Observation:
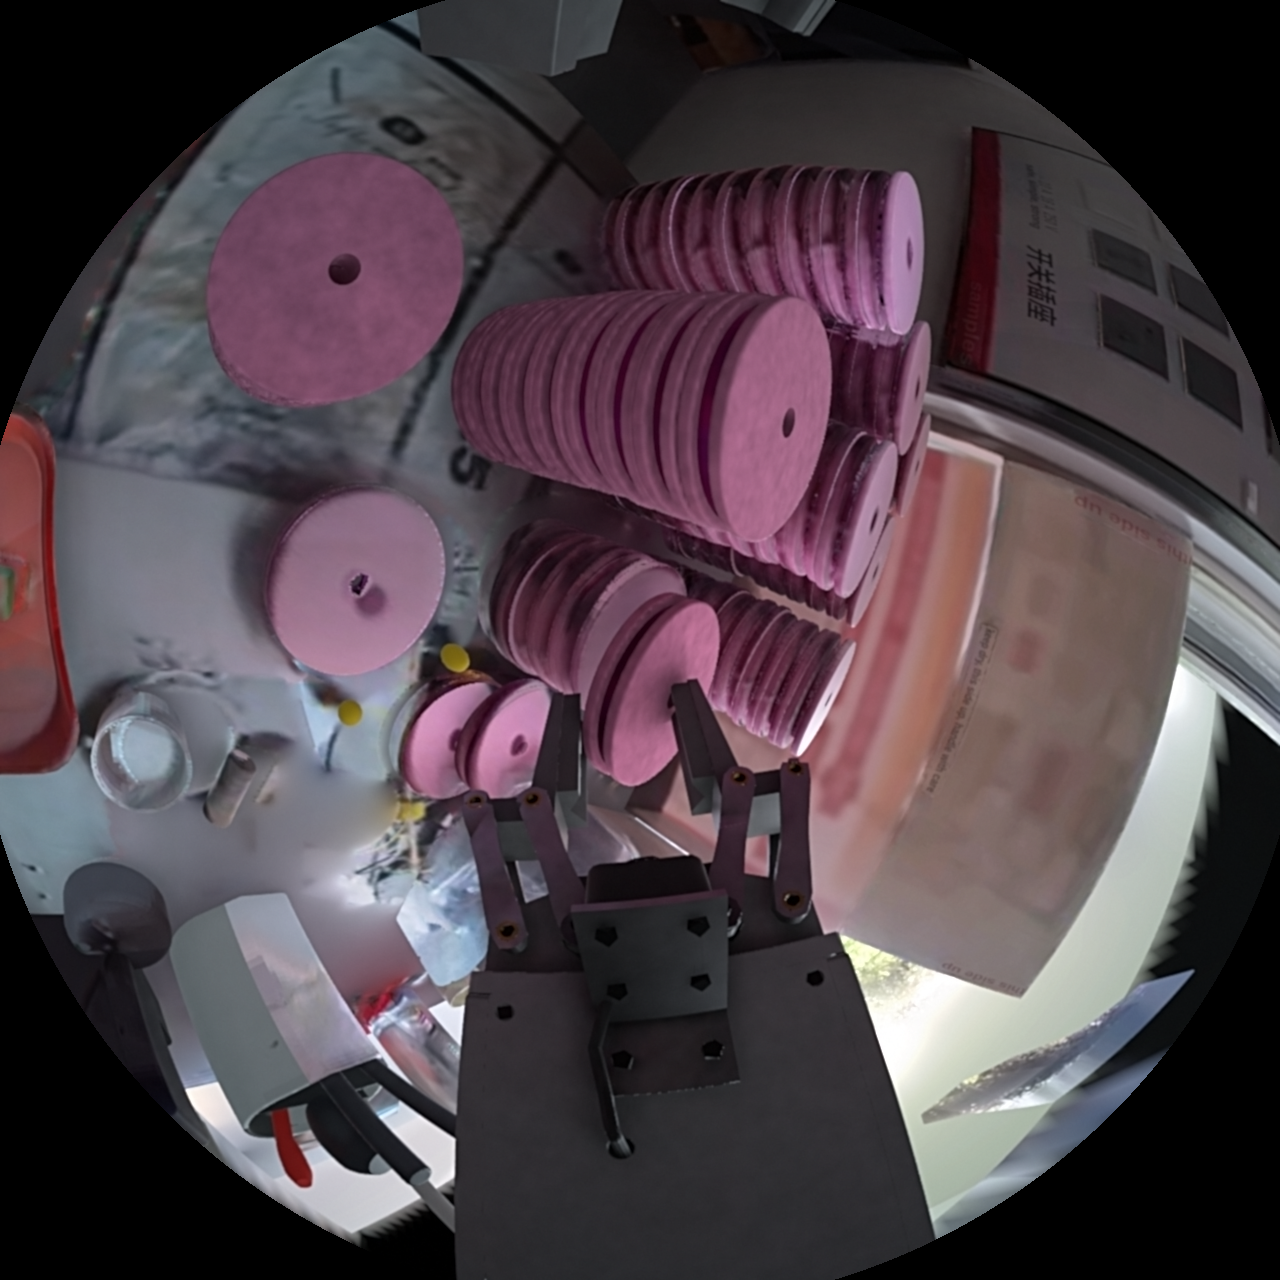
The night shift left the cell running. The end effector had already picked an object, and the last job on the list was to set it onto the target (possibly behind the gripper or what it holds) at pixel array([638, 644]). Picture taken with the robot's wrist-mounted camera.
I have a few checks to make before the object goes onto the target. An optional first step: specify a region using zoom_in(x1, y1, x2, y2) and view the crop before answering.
zoom_in(520, 470, 870, 820)
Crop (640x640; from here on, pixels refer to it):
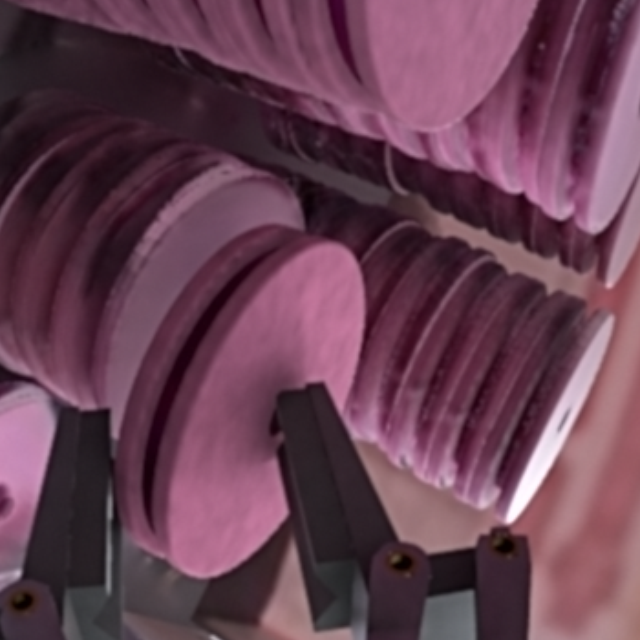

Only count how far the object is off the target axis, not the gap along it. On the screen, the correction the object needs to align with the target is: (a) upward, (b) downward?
(a) upward

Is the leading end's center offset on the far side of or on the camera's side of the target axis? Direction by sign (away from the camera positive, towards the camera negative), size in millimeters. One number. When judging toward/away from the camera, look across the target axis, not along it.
-20.6

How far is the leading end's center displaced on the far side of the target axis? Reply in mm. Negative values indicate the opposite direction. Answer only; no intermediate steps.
-20.6

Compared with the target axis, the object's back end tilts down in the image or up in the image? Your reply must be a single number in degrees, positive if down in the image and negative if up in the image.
-6

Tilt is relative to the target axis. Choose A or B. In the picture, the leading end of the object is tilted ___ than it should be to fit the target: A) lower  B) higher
A

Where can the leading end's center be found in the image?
(227, 392)

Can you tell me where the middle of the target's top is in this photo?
(216, 319)

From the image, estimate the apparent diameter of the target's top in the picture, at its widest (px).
309

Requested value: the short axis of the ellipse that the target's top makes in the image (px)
155

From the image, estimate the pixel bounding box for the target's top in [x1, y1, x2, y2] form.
[104, 174, 306, 454]

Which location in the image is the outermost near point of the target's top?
(140, 270)

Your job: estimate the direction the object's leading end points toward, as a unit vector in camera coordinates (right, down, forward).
[-0.82, -0.33, 0.47]

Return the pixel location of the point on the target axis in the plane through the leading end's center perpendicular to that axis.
(286, 357)

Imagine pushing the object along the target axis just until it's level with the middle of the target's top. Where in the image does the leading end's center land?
(155, 349)

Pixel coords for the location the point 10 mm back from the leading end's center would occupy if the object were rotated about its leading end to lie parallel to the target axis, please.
(259, 410)
